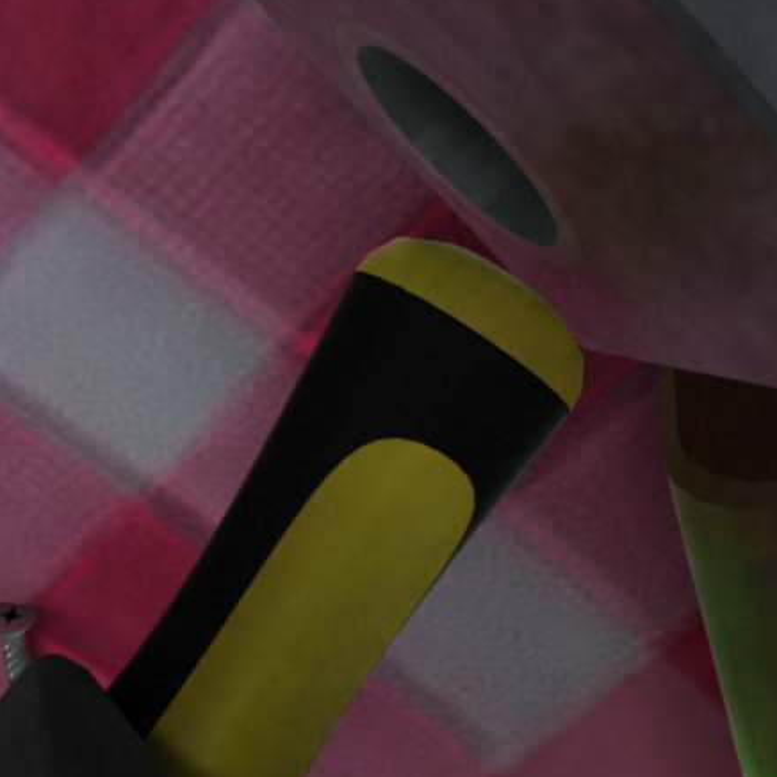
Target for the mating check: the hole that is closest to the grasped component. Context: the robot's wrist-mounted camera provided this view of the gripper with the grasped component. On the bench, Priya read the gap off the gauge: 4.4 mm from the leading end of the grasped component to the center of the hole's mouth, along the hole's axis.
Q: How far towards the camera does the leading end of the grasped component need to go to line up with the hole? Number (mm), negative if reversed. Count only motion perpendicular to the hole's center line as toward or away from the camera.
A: 2.1
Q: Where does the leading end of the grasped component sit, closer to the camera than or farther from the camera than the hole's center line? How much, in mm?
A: farther, 2.1 mm
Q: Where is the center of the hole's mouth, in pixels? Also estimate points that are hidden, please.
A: (456, 148)
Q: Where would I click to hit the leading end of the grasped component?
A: (500, 283)
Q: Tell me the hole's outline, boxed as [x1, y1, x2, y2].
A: [357, 44, 558, 246]
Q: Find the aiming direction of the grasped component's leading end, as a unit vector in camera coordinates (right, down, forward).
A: [0.54, -0.82, 0.18]
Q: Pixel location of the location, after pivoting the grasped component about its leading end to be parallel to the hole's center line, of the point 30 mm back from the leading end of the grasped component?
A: (200, 592)
